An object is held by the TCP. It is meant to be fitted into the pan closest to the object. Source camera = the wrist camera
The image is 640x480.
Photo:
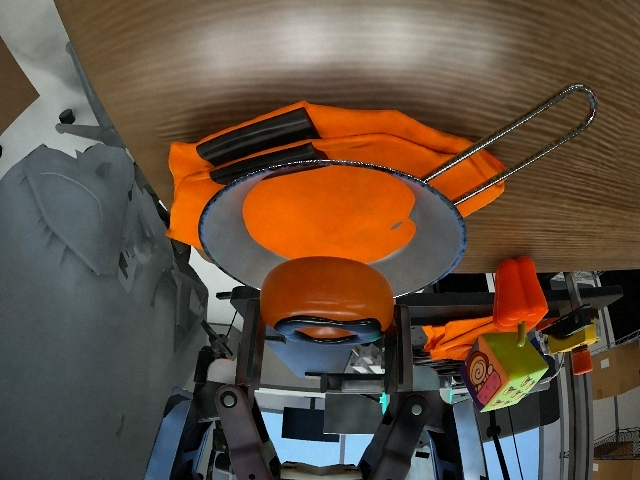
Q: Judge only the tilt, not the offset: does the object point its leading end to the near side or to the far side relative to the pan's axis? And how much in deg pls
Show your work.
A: If it were straight, the object would be seen about 66° from end-on
It's seen about 67° from end-on
Its tail end leans 67 - 66 = 1° to the far side, so its leading end points to the near side
So: Near side, 1°
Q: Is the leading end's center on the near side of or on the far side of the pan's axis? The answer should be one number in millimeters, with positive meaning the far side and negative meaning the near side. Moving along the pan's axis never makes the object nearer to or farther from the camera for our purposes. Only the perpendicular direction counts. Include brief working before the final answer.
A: Leading end at (328, 280), pan at (331, 260)
Gap along the axis ≈ 14.6 mm
Pushed straight in, it lands at (329, 253)
Its miss has a component of 6.4 px to the near side
Scale that way ≈ 0.95 px/mm
Offset = 6.4 / 0.95 = 6.7 mm
So: -6.7
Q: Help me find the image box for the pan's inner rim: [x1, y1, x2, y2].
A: [204, 166, 461, 303]
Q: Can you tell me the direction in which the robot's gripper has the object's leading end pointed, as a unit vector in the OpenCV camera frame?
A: [0.05, -0.86, 0.51]
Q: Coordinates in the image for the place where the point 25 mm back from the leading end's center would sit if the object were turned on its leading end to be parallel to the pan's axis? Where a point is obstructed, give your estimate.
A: (325, 332)
